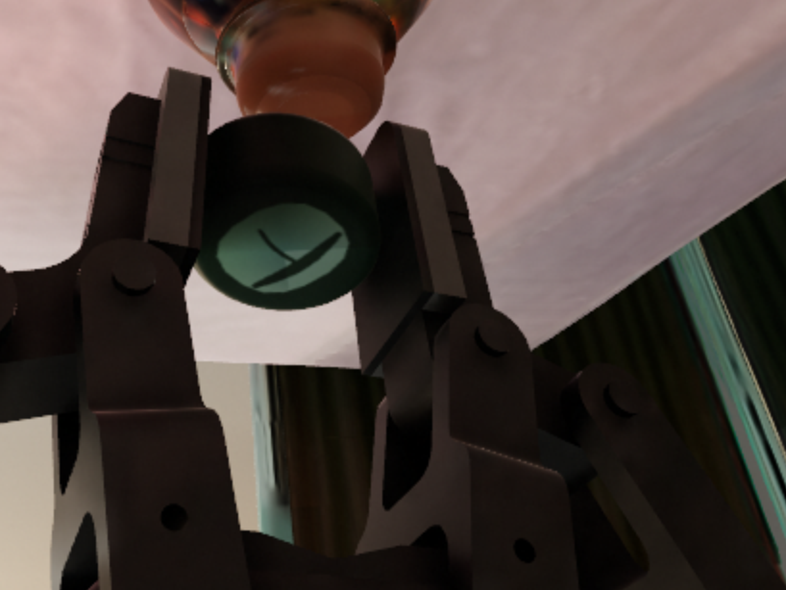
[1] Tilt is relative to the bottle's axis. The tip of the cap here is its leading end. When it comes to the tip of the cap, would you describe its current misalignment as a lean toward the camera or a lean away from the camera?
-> Away
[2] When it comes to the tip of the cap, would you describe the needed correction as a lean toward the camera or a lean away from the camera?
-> Toward
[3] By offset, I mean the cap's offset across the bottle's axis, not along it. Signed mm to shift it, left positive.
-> -7.3 mm
